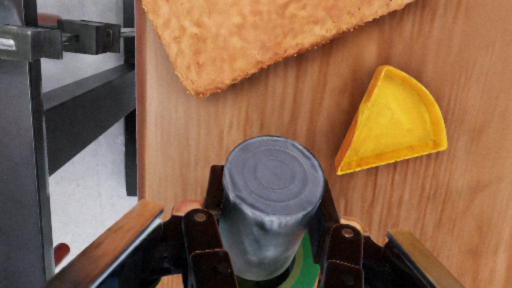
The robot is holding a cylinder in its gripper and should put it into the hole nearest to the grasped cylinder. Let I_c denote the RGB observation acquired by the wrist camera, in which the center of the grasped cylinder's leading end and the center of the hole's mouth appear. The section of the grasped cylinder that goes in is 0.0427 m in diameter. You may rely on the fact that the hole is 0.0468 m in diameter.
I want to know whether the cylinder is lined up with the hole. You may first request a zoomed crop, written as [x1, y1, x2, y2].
[190, 128, 350, 288]
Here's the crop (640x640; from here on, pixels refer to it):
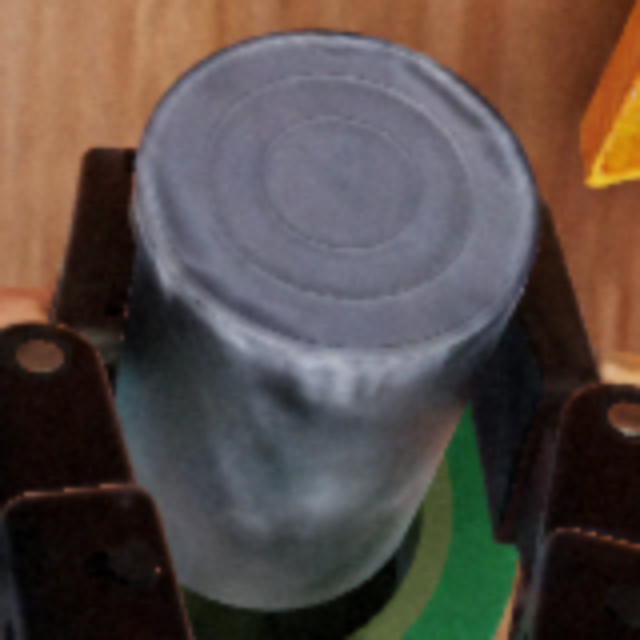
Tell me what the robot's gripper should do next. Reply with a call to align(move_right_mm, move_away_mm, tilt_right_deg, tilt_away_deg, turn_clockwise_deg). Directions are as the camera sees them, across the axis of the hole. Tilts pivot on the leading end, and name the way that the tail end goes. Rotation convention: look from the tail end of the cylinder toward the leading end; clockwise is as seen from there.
align(-0.2, -2.7, 0, -2, 0)
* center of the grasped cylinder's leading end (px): x=263, y=453
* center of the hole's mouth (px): x=251, y=485
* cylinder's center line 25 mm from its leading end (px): x=290, y=358
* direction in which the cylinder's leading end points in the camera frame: [-0.13, 0.64, 0.75]
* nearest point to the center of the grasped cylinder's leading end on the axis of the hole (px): x=256, y=471
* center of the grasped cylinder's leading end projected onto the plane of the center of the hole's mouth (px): x=258, y=467
